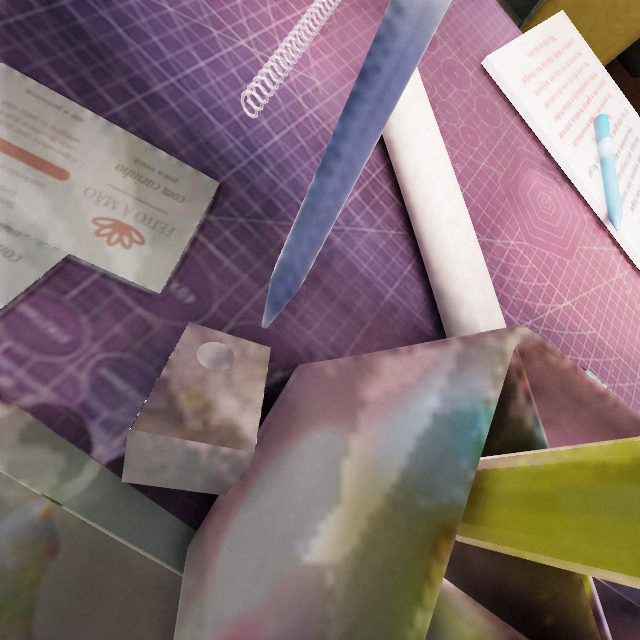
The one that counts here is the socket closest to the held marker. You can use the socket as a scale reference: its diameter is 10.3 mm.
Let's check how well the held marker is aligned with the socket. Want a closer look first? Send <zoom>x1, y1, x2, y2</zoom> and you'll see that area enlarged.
<zoom>110, 210, 330, 430</zoom>
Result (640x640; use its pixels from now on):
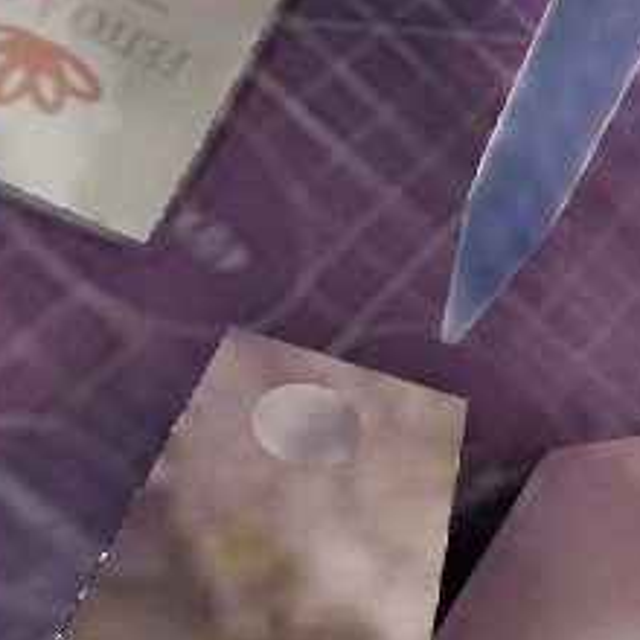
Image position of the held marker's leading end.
[449, 338]
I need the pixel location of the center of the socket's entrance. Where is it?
[309, 423]
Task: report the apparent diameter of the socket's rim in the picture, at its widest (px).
113
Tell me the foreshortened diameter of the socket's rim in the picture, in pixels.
82
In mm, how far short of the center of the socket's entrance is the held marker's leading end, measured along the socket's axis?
17.1 mm
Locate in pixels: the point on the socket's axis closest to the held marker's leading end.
[357, 296]
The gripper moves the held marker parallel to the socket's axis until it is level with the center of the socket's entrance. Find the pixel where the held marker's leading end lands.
[391, 457]
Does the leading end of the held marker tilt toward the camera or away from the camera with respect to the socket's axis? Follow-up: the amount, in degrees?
0.9° away
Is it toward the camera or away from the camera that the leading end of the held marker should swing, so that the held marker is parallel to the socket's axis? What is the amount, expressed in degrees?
0.9° toward
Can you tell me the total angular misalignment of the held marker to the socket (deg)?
1.0
